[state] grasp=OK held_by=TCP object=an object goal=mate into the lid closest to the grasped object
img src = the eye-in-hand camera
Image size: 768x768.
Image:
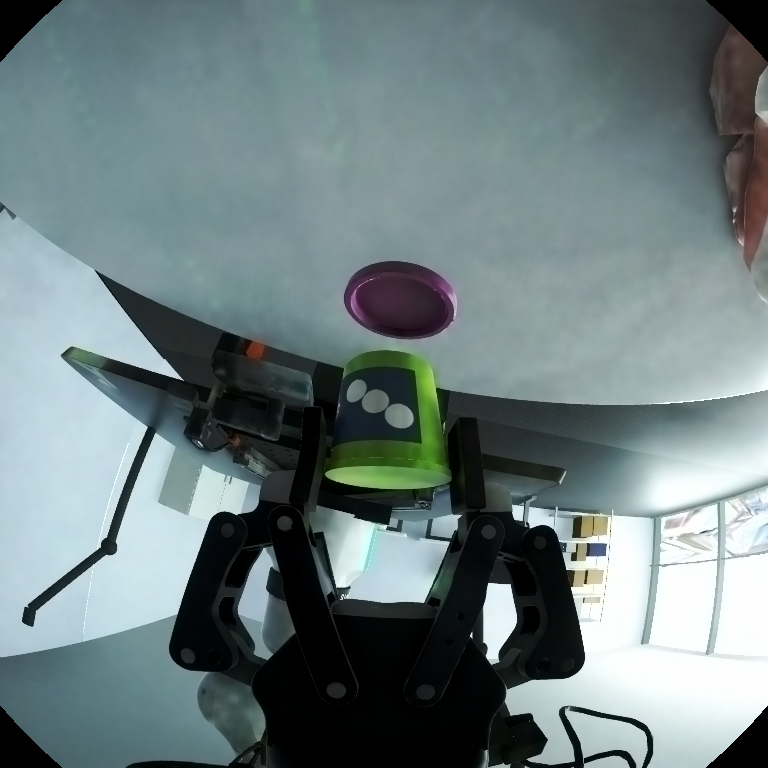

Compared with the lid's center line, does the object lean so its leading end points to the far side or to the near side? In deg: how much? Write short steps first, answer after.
If it were straight, the object would be seen about 62° from end-on
It's seen about 61° from end-on
Its back end leans 62 - 61 = 1° to the near side, so its leading end points to the far side
So: 1° to the far side
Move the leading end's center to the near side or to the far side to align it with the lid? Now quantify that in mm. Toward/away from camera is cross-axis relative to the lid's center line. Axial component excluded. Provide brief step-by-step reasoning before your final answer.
Leading end at (388, 371), lid at (398, 310)
Gap along the axis ≈ 26.4 mm
Pushed straight in, it lands at (398, 322)
Its miss has a component of 12.6 px to the far side
Scale that way ≈ 1.33 px/mm
Offset = 12.6 / 1.33 = 9.5 mm
So: 9.5 mm to the near side
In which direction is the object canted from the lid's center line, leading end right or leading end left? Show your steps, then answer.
Leading end at (388, 371)
30 mm back along its center line: (385, 438)
If it were straight, that would be at (374, 437)
The difference has a component of 11.1 px right
At about 2.55 px/mm, that's 11.1 / 2.55 = 4.4 mm
Its back end leans asin(4.4 / 30) = 8° that way, so its leading end points left
So: Left
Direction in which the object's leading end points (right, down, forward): [0.04, -0.89, 0.45]
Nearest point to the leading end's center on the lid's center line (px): (387, 360)
